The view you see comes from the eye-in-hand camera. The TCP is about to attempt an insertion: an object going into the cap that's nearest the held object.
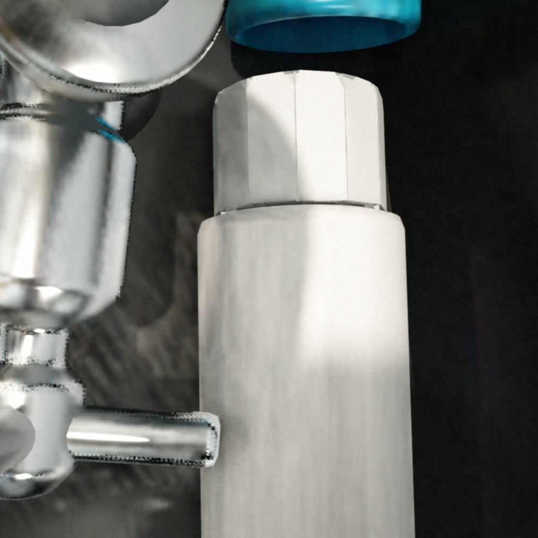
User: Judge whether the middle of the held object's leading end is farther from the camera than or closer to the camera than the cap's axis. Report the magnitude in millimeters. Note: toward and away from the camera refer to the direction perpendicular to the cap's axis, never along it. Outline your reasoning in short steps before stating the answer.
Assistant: Leading end at x=296, y=104, cap at x=321, y=36
Gap along the axis ≈ 14.0 mm
Pushed straight in, it lands at x=296, y=29
Its miss has a component of 8.0 px closer to the camera
Scale that way ≈ 1.08 px/mm
Offset = 8.0 / 1.08 = 7.4 mm
=> 7.4 mm closer
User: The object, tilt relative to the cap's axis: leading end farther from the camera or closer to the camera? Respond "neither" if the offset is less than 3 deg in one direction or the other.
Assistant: farther
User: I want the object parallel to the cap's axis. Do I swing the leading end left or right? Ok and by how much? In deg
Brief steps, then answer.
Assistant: Leading end at x=296, y=104
50 mm back along its center line: x=302, y=357
If it were straight, that would be at x=299, y=344
The difference has a component of 4.7 px right
At about 4.87 px/mm, that's 4.7 / 4.87 = 1.0 mm
Its rear end leans asin(1.0 / 50) = 1° that way, so its leading end points left
=> 1 deg right
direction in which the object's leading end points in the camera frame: [-0.02, -1.00, 0.05]
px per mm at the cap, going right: 4.9
